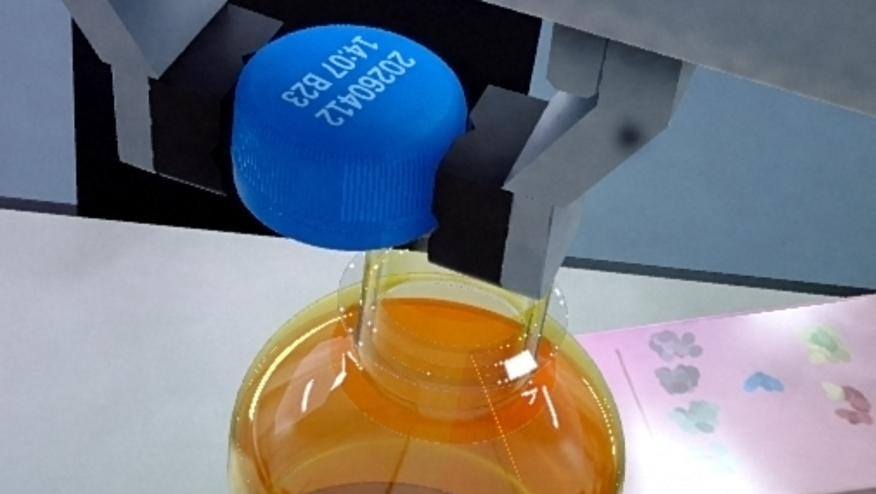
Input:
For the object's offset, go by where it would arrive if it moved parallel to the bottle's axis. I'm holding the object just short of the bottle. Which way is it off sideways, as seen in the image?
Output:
Left.
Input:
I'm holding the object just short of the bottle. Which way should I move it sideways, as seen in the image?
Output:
Right.
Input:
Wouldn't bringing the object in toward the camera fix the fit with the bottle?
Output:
No
